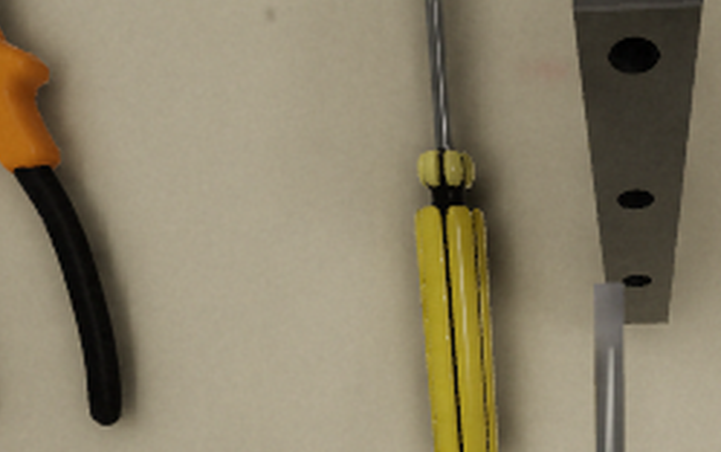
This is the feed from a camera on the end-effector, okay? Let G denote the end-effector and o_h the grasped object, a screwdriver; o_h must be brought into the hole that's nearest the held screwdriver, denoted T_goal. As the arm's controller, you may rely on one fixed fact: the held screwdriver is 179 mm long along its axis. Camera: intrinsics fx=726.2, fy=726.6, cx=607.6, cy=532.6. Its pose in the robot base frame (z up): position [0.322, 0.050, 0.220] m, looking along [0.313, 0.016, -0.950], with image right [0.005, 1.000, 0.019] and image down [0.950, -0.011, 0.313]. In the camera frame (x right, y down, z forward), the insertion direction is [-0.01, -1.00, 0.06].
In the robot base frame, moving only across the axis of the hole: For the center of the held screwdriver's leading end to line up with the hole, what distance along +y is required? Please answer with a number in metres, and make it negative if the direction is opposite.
0.0051
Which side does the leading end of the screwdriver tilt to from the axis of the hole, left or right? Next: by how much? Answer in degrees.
right, 0.3 deg
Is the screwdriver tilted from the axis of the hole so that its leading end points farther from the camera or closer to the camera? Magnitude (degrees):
closer, 1.3 deg
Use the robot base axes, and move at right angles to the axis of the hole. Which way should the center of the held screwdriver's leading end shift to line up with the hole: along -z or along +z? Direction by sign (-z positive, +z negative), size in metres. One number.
0.0047
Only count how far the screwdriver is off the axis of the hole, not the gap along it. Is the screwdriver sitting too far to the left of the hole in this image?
Yes
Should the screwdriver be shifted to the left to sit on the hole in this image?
No
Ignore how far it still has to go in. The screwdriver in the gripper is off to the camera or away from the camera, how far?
To the camera, 5.3 mm.
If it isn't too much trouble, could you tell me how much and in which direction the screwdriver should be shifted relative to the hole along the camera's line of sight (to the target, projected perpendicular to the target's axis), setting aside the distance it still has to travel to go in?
5.3 mm away from the camera
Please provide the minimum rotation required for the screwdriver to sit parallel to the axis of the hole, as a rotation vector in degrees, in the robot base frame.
[0, -1, 0]
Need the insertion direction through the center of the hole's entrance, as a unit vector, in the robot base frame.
[-0.93, 0.00, -0.37]
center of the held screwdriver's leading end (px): [608, 283]
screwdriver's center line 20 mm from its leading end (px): [609, 401]
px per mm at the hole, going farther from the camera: 2.9
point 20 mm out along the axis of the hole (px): [637, 310]
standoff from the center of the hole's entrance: 0.0173 m
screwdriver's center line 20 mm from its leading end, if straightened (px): [610, 401]
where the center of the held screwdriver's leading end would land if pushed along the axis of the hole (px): [607, 184]
